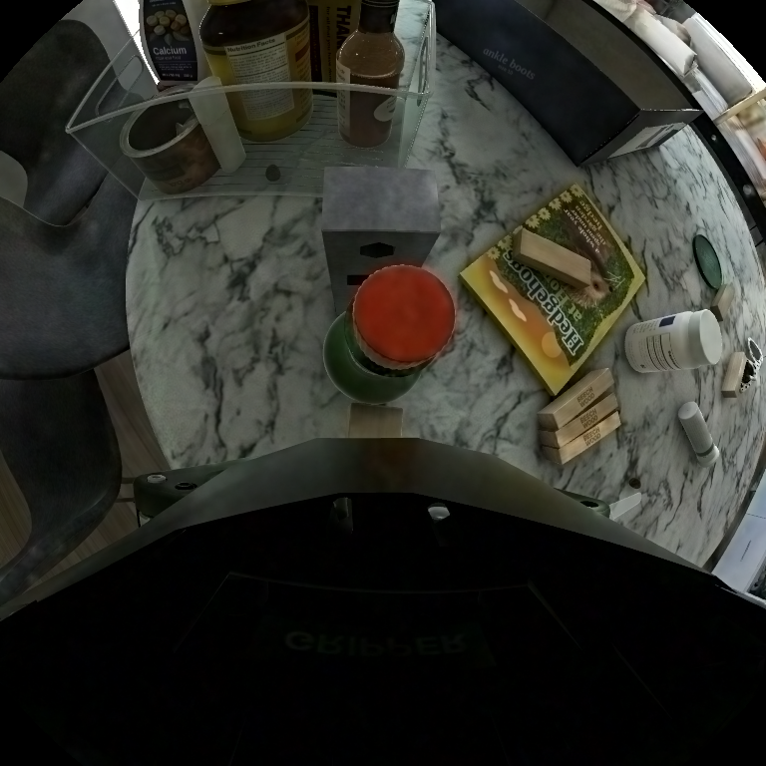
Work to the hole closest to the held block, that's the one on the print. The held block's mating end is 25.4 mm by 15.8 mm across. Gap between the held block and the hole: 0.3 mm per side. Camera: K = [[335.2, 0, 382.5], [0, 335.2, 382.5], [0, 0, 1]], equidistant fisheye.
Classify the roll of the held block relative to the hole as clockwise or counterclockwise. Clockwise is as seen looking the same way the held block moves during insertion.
Clockwise
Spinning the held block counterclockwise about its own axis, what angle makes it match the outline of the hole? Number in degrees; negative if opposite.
7
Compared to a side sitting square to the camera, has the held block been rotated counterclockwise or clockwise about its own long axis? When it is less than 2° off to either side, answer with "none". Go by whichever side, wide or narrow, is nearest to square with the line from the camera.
Clockwise
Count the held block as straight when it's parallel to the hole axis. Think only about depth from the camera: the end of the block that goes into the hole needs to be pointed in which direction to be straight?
Toward the camera
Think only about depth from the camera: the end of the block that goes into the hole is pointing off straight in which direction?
Away from the camera
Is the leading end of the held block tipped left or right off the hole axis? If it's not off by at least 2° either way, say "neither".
Right
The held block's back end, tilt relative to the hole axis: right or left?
Left
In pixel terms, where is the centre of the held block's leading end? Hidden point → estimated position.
(374, 406)
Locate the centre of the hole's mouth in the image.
(371, 280)
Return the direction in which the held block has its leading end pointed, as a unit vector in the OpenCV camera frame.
[0.08, -0.98, 0.21]
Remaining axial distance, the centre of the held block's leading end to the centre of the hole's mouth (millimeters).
65.3 mm
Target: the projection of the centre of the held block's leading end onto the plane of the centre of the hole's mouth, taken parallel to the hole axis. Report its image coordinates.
(371, 277)
